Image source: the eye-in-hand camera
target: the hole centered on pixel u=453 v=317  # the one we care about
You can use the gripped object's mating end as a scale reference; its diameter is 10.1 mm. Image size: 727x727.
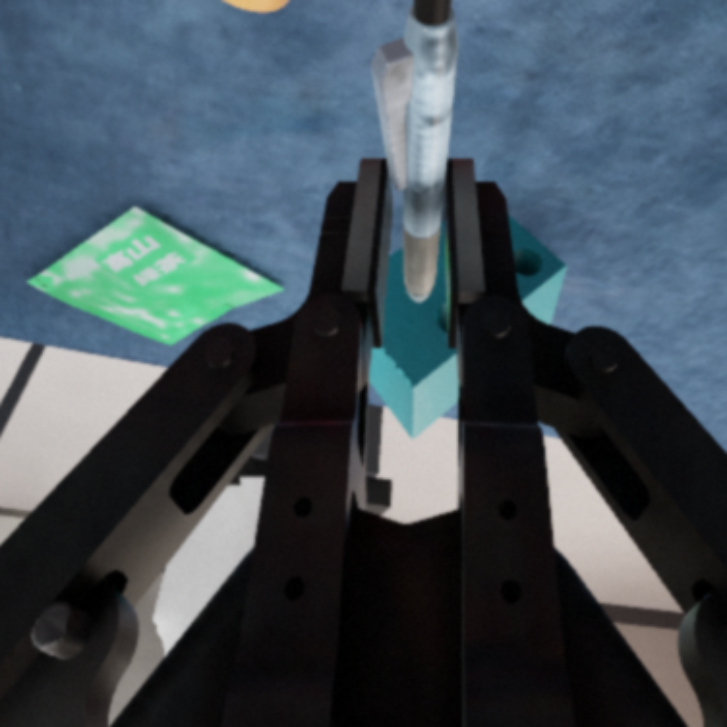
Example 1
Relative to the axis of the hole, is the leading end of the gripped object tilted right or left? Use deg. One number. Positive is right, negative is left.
-1
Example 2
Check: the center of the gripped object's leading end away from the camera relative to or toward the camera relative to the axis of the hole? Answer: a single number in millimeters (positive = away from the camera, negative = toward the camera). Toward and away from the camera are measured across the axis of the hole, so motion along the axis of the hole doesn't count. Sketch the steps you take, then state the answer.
Leading end at [418, 295], hole at [453, 317]
Gap along the axis ≈ 30.5 mm
Pushed straight in, it lands at [417, 341]
Its miss has a component of 27.2 px toward the camera
Scale that way ≈ 2.48 px/mm
Offset = 27.2 / 2.48 = 11.0 mm
Answer: -11.0
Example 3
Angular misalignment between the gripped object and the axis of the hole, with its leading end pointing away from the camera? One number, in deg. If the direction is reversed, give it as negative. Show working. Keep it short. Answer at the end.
If it were straight, the gripped object would be seen about 32° from end-on
It's seen about 20° from end-on
Its rear end leans 32 - 20 = 12° toward the camera, so its leading end points away from the camera
Answer: 12
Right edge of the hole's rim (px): [470, 318]
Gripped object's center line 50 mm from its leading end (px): [421, 229]
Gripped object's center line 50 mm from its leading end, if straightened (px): [420, 198]
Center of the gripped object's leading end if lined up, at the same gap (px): [457, 270]
